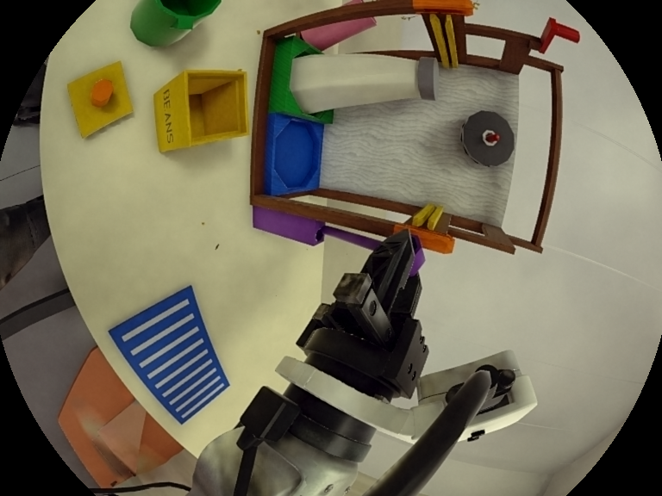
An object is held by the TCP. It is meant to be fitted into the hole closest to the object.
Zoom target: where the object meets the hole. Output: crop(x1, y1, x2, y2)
crop(300, 180, 400, 280)
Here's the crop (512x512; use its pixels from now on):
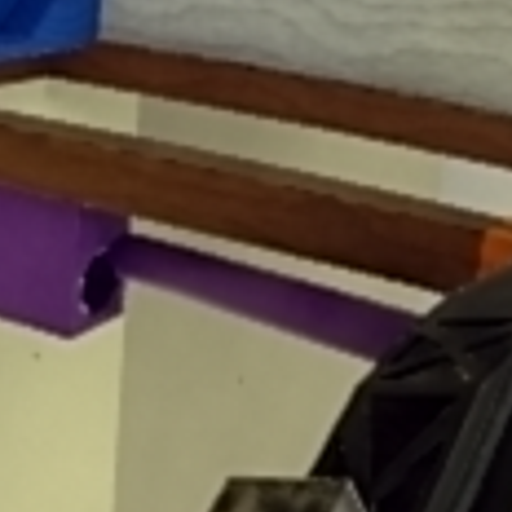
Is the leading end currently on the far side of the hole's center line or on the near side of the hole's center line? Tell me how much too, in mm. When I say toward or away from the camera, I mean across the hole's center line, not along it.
Near side, 2 mm
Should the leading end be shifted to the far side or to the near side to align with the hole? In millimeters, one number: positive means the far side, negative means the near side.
+2
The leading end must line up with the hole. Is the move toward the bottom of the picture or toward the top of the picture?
Down
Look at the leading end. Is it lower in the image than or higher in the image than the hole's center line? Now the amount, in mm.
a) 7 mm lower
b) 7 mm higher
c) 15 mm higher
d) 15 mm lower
b
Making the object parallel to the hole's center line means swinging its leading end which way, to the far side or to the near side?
Near side
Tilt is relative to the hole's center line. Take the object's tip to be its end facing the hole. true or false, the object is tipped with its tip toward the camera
false
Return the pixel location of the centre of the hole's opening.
(101, 282)
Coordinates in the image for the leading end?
(121, 252)
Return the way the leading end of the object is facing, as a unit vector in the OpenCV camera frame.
[-0.56, -0.23, 0.80]
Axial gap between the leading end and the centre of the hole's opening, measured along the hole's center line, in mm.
3 mm
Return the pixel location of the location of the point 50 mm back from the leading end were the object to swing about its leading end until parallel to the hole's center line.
(355, 314)
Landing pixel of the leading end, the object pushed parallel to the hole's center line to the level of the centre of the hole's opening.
(106, 248)
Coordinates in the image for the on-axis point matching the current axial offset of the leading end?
(116, 286)
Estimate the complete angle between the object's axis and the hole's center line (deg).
27 degrees
